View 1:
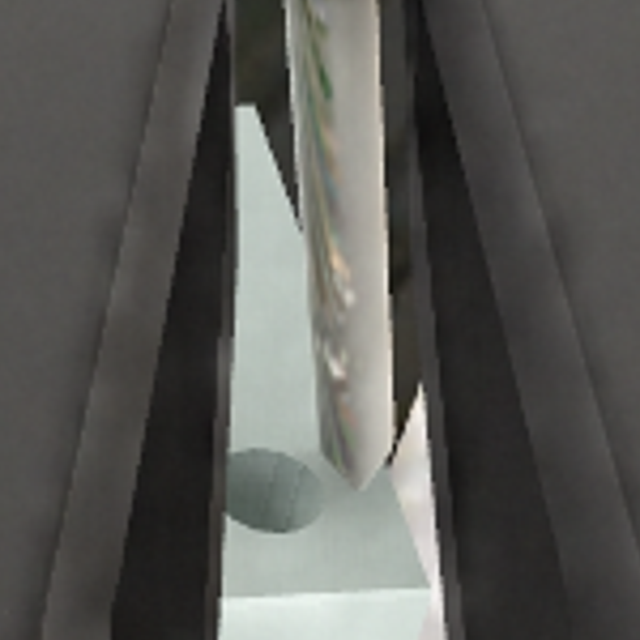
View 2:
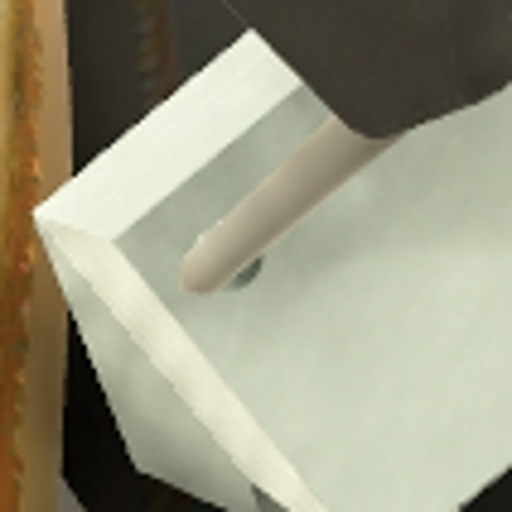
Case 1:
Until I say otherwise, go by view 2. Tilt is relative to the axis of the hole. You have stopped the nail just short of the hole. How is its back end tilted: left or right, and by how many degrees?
Right, 6°
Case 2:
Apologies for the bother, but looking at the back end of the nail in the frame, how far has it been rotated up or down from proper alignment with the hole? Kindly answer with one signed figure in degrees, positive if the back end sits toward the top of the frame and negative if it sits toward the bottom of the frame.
+20°
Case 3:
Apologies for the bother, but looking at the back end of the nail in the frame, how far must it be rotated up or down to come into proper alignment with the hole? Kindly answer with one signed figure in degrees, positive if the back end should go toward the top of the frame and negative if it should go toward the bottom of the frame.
-20°
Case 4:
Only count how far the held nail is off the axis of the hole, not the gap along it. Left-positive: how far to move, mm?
-4 mm
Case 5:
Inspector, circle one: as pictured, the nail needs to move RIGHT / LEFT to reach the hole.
Right
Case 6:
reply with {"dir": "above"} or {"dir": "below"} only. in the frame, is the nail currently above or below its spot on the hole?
{"dir": "below"}
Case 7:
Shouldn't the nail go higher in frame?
Yes
